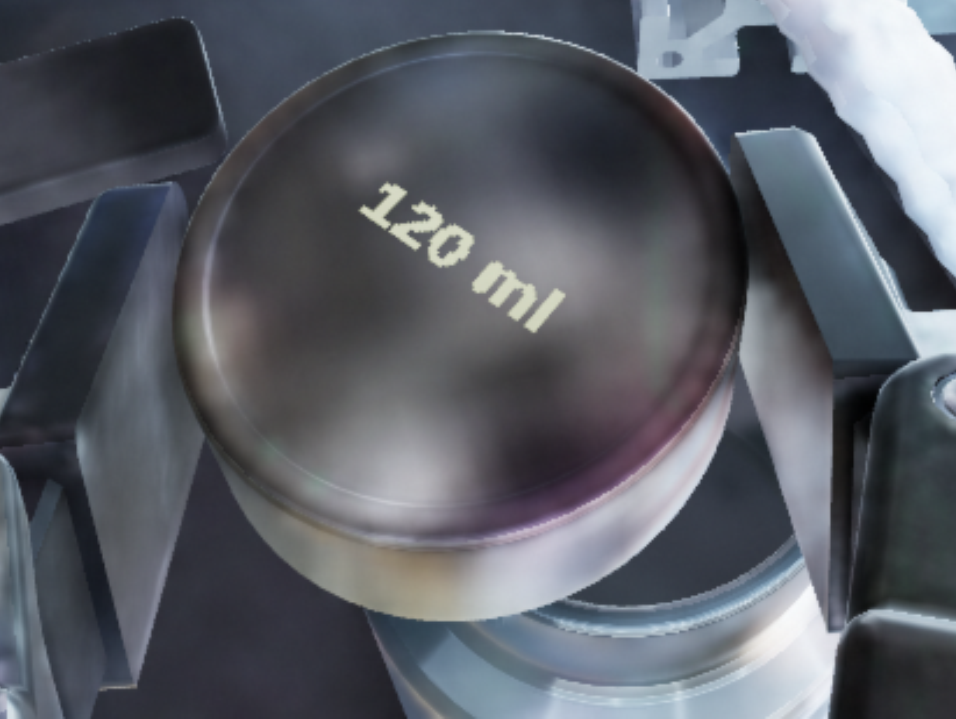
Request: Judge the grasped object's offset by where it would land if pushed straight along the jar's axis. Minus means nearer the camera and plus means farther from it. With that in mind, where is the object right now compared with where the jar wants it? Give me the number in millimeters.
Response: +1.4 mm

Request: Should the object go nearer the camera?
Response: Yes

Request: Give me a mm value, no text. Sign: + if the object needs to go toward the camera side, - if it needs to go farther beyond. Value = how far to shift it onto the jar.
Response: 1.4

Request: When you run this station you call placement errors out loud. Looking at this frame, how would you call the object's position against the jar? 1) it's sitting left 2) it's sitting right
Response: 1

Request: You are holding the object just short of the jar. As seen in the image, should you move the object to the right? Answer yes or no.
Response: Yes
